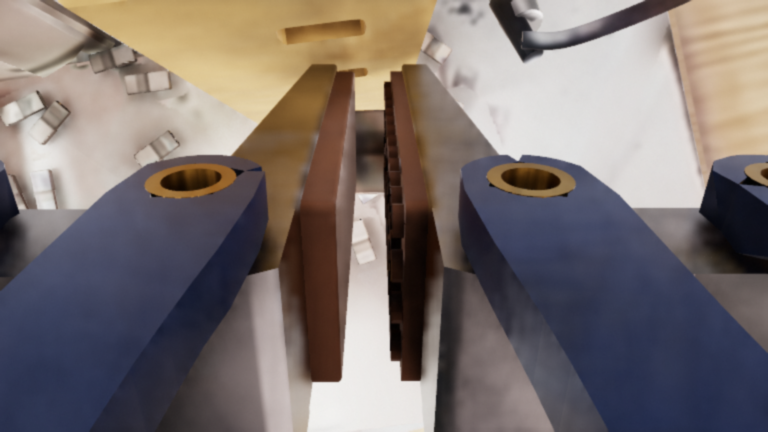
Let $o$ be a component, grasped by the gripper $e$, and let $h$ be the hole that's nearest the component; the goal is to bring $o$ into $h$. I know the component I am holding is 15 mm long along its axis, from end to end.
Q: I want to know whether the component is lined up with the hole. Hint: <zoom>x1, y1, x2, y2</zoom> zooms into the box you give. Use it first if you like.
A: <zoom>260, 30, 500, 270</zoom>
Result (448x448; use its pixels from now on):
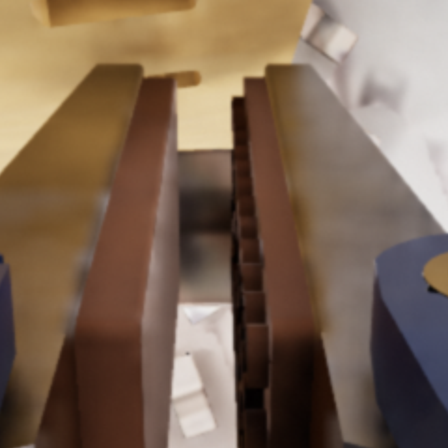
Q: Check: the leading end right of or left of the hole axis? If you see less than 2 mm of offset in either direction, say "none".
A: right
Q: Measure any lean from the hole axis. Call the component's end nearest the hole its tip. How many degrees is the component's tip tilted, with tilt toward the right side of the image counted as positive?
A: 6°
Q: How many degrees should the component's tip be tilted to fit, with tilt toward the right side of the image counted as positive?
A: -6°
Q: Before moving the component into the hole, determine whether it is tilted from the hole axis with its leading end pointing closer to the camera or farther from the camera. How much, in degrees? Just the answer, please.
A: 4 degrees farther
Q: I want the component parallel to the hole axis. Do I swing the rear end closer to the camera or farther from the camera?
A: farther
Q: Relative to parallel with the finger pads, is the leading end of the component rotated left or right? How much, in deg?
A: 1 degree left
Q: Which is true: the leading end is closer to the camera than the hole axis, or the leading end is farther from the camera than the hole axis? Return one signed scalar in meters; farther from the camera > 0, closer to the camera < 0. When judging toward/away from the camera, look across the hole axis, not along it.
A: -0.0036
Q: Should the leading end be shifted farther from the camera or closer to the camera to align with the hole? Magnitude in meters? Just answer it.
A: 0.0036 m farther
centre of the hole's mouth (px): (141, 85)
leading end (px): (202, 151)
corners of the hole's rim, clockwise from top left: (76, 84), (201, 68), (202, 85), (86, 100)
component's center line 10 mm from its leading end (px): (204, 251)
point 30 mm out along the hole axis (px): (180, 376)
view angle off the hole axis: 78 degrees
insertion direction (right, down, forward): [-0.13, -0.99, -0.04]
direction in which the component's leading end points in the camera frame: [-0.03, -1.00, 0.03]
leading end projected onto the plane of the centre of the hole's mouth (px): (191, 71)
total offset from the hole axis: 0.0063 m
